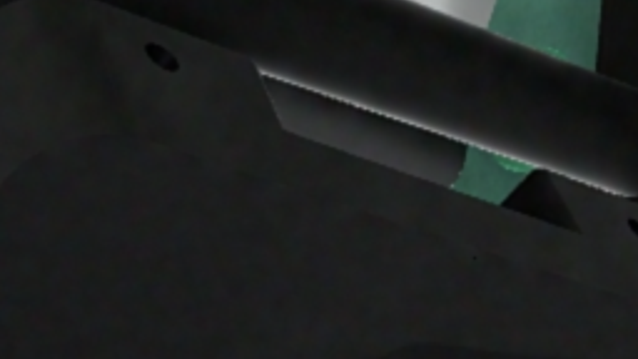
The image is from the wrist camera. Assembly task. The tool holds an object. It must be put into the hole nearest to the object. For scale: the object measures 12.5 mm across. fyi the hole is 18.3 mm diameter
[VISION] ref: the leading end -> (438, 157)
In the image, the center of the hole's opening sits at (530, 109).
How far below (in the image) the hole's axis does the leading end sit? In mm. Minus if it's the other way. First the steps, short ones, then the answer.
Leading end at (438, 157), hole at (530, 109)
Gap along the axis ≈ 13.4 mm
Pushed straight in, it lands at (506, 179)
Its miss has a component of 74.6 px down in the image
Scale that way ≈ 6.96 px/mm
Offset = 74.6 / 6.96 = 10.7 mm
Answer: 10.7

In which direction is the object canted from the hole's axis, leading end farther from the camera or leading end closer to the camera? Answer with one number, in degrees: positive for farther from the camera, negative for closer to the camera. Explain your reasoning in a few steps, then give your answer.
Leading end at (438, 157)
30 mm back along its center line: (271, 91)
If it were straight, that would be at (272, 102)
The difference has a component of 5.2 px farther from the camera
At about 4.47 px/mm, that's 5.2 / 4.47 = 1.2 mm
Its back end leans asin(1.2 / 30) = 2° that way, so its leading end points closer to the camera
Answer: -2

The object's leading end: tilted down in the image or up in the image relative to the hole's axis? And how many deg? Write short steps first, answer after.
Leading end at (438, 157)
30 mm back along its center line: (271, 91)
If it were straight, that would be at (272, 102)
The difference has a component of 9.7 px up in the image
At about 7.68 px/mm, that's 9.7 / 7.68 = 1.3 mm
Its back end leans asin(1.3 / 30) = 2° that way, so its leading end points down in the image
Answer: down, 2 deg

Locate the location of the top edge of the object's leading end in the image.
(455, 115)

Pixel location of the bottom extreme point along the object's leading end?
(422, 199)

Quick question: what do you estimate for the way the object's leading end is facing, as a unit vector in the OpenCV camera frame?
[0.78, 0.31, 0.55]
